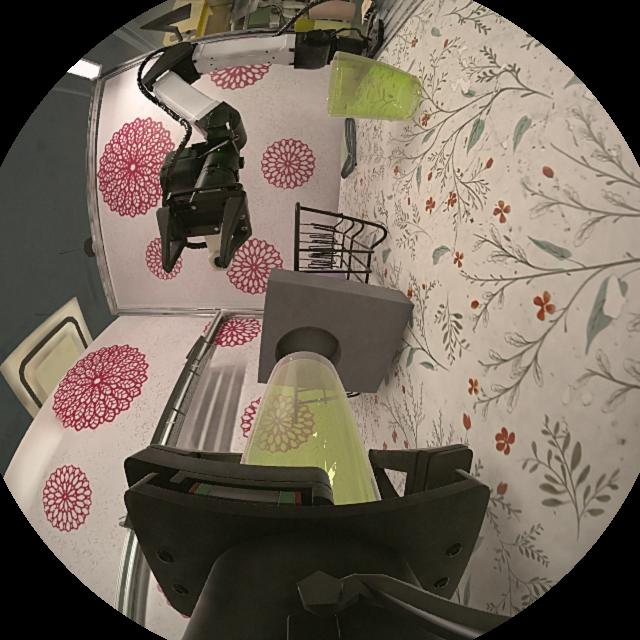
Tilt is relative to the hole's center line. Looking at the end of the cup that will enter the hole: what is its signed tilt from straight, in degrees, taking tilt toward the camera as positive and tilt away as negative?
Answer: -5°

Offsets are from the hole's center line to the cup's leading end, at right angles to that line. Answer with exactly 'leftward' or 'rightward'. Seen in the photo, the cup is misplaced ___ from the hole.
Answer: leftward

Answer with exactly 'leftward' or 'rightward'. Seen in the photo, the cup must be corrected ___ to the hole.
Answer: rightward

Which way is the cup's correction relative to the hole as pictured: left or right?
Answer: Right
